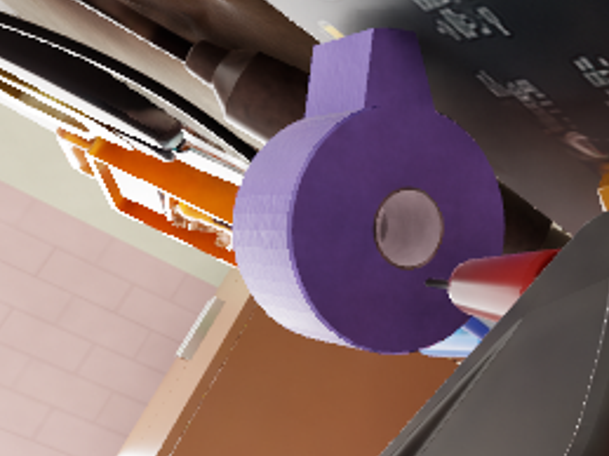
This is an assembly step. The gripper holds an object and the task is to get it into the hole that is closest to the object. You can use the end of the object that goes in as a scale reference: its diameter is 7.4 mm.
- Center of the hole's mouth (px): (409, 228)
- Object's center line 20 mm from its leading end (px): (494, 288)
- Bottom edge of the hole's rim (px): (406, 266)
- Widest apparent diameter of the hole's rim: 76 px
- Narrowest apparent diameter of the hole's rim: 65 px
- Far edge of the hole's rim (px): (440, 231)
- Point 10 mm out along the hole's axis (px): (449, 229)
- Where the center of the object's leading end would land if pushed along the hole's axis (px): (418, 282)
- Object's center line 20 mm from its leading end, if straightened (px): (513, 292)

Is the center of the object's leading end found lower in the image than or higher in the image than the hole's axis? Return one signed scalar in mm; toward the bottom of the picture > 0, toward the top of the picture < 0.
7.9

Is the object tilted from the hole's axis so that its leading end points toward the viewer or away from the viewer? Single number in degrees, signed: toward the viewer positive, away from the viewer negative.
-8

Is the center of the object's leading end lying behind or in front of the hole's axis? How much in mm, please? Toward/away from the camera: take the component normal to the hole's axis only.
Behind, 2.3 mm

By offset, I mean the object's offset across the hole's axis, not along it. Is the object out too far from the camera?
Yes
